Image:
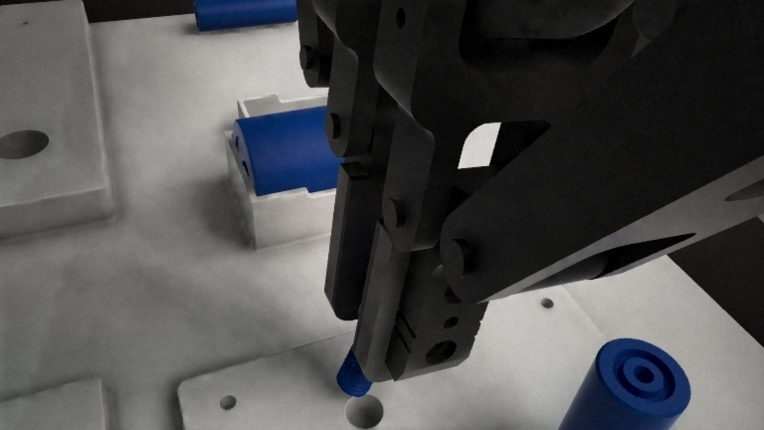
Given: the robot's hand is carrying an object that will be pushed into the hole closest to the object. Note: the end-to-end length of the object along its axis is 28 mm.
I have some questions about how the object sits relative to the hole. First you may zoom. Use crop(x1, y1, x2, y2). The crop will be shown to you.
crop(280, 300, 410, 430)
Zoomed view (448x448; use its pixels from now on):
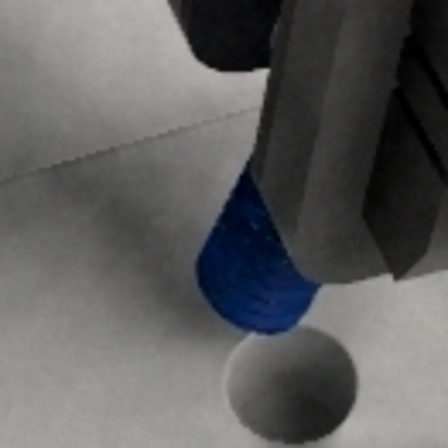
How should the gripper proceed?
Swing the object's top 18° left and 12° closer to the camera, pivoting on its leading end. Move the object 3.3 mm right and 3.4 mm closer to the camera. Then slide it straight in.
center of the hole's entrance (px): (291, 381)
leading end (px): (249, 289)
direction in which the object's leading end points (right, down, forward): [-0.38, 0.80, 0.46]
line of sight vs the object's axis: 47°
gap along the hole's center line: 5.5 mm
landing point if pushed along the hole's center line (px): (246, 333)
